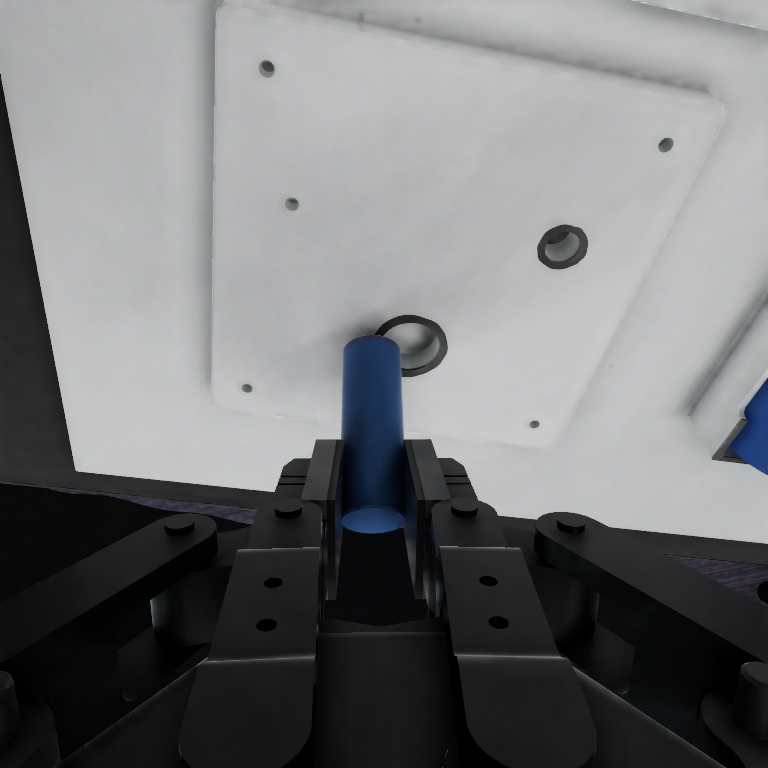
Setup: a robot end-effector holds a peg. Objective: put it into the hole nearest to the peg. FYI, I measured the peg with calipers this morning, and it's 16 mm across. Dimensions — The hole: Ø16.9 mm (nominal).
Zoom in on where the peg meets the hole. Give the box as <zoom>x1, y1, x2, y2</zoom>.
<zoom>230, 240, 570, 580</zoom>
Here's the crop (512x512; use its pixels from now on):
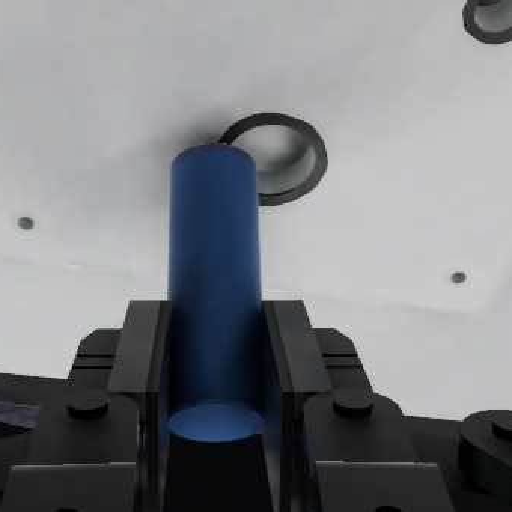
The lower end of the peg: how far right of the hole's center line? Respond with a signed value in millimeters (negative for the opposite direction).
-11
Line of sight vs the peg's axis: 53 degrees
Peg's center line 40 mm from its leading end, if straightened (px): x=214, y=328
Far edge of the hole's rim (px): x=270, y=196
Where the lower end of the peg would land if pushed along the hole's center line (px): x=213, y=154
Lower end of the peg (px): x=213, y=168
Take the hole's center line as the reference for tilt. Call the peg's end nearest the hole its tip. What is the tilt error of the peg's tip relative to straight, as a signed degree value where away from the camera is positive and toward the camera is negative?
-15°
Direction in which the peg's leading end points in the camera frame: [-0.02, -0.83, 0.56]
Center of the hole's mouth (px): x=270, y=161
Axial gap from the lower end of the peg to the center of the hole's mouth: 4 mm
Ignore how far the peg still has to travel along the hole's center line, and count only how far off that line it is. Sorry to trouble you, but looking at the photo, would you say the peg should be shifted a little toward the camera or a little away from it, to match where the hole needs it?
away
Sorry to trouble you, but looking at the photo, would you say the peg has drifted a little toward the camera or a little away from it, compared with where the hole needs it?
toward
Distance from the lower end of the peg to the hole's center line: 11 mm
